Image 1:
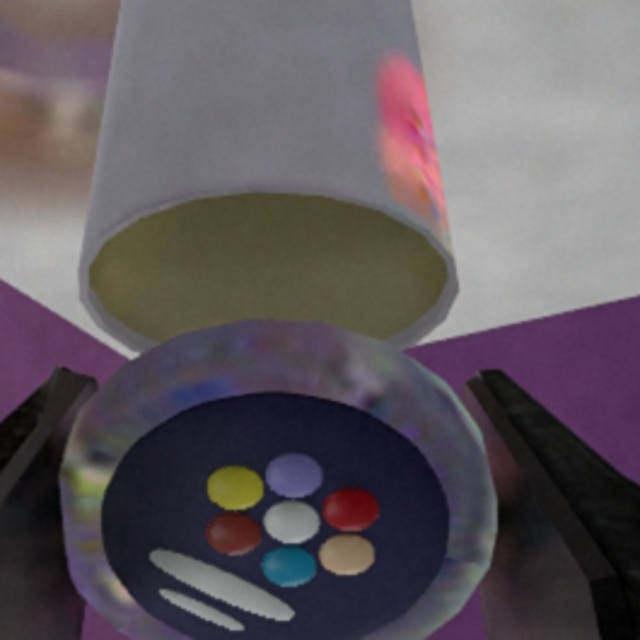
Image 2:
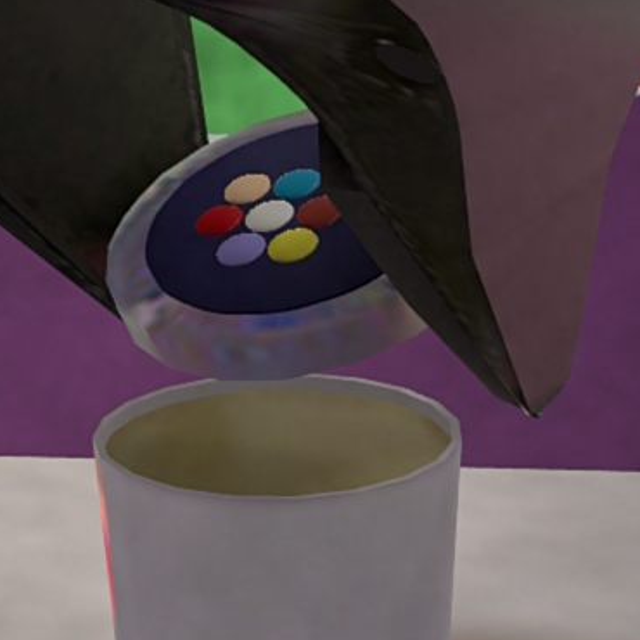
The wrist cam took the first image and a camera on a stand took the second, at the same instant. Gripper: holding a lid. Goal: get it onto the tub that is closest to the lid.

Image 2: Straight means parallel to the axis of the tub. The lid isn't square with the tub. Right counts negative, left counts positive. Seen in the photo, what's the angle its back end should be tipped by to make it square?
-13.8°

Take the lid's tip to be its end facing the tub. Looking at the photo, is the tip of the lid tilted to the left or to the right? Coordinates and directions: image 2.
To the right.

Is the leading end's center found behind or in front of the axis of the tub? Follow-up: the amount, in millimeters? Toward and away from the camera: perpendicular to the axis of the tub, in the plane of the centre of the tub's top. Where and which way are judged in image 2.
behind, 7 mm

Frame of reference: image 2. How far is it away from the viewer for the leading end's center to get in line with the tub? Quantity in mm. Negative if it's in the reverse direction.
-7

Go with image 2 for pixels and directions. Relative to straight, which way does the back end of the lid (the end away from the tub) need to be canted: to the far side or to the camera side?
Far side
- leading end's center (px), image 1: (274, 496)
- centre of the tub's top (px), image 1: (267, 295)
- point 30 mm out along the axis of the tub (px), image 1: (268, 557)
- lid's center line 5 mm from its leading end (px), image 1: (274, 529)
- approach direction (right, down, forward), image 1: [0.01, -0.81, 0.59]
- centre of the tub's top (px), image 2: (275, 428)
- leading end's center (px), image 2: (305, 247)
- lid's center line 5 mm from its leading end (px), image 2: (294, 214)
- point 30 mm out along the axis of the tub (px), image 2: (268, 182)
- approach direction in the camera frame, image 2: [0.05, 0.96, 0.27]
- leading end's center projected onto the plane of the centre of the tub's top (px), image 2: (308, 407)
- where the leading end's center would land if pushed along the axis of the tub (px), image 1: (272, 330)
